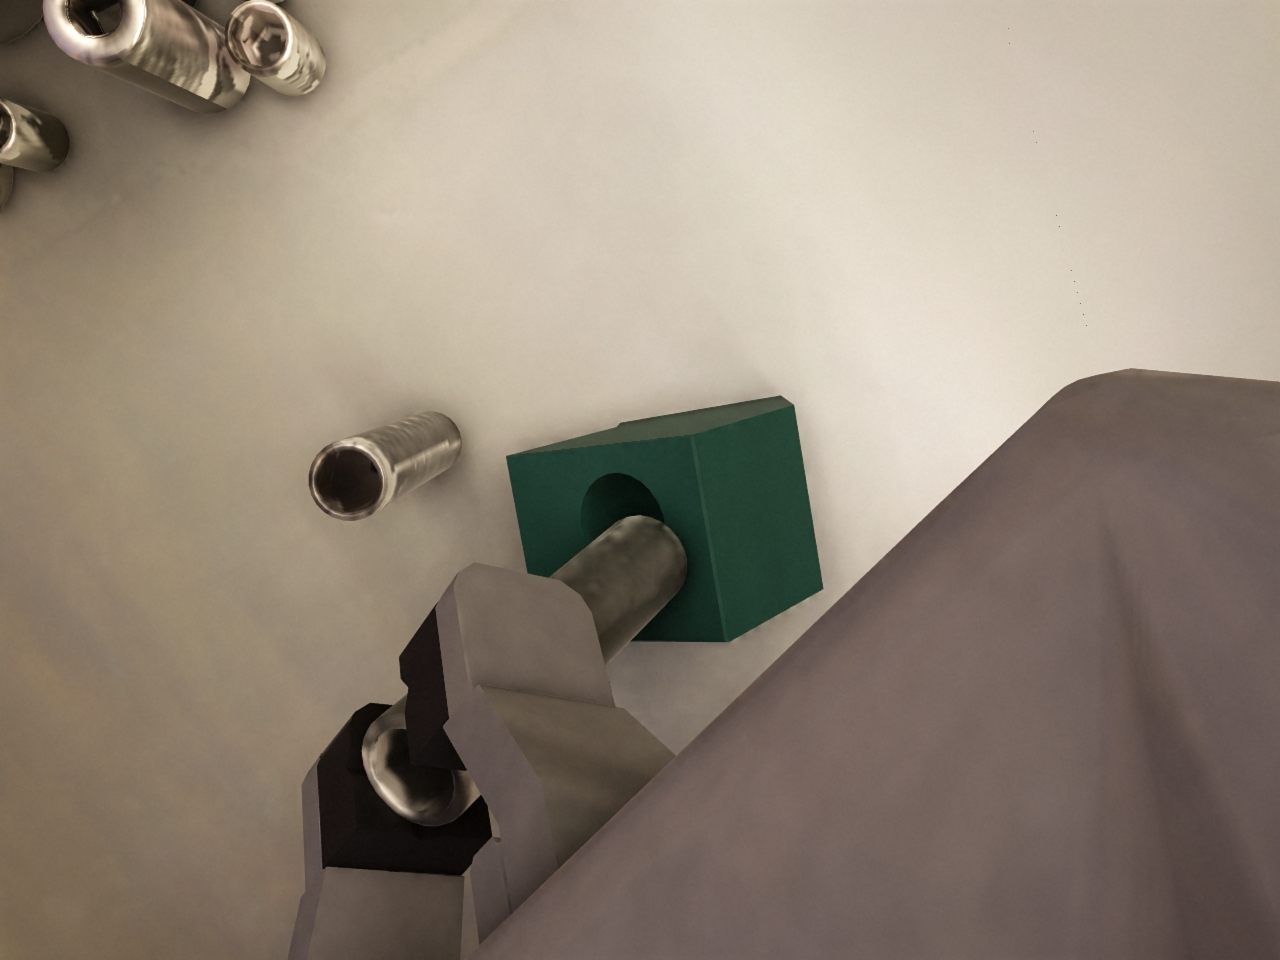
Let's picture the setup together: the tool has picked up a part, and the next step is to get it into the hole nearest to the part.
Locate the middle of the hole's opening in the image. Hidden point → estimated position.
[622, 525]
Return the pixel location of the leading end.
[646, 557]
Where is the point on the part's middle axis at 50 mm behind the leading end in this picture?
[476, 714]
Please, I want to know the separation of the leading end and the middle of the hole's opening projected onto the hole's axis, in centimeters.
0.28 cm
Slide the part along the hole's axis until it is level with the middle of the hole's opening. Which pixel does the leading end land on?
[657, 552]
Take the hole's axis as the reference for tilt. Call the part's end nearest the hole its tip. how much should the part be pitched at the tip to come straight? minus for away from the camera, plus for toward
+6°
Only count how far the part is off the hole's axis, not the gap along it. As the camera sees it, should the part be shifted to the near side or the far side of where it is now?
the far side
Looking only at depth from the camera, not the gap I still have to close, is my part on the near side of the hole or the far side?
It's on the near side.
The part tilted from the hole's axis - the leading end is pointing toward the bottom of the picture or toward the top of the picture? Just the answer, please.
up
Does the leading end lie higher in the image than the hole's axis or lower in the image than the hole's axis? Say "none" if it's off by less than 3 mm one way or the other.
lower
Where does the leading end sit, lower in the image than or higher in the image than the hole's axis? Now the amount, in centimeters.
lower, 0.61 cm
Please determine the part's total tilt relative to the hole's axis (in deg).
12°
